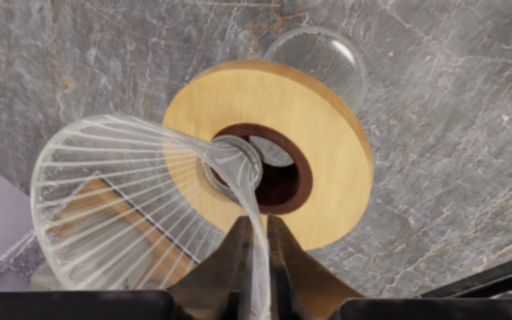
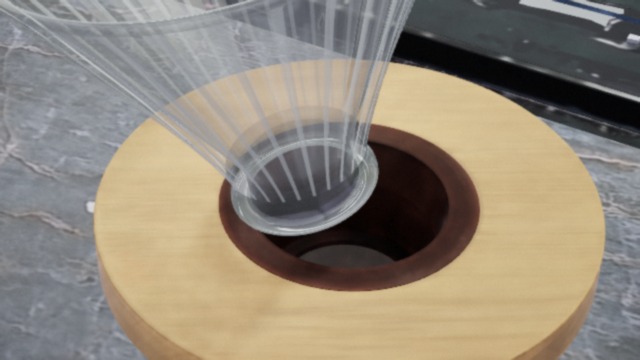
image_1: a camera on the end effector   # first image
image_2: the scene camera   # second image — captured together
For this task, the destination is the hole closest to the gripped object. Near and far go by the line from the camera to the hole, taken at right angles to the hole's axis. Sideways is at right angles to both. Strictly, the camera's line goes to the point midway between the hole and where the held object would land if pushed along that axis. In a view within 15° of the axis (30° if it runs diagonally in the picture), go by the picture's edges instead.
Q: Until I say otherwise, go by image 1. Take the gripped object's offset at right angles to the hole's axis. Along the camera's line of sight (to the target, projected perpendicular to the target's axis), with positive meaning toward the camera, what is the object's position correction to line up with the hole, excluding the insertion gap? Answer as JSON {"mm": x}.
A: {"mm": -6.5}
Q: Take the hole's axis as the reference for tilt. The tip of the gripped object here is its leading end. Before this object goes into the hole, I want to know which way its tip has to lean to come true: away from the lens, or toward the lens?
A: Toward the lens
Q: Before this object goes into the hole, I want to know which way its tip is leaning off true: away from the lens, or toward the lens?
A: Away from the lens
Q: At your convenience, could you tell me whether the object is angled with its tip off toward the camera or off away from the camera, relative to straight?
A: Away
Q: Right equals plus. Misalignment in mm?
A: -13.2 mm
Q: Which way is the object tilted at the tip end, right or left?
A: Right
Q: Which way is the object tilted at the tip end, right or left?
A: Right
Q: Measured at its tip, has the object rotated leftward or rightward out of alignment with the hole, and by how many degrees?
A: Rightward, 6°
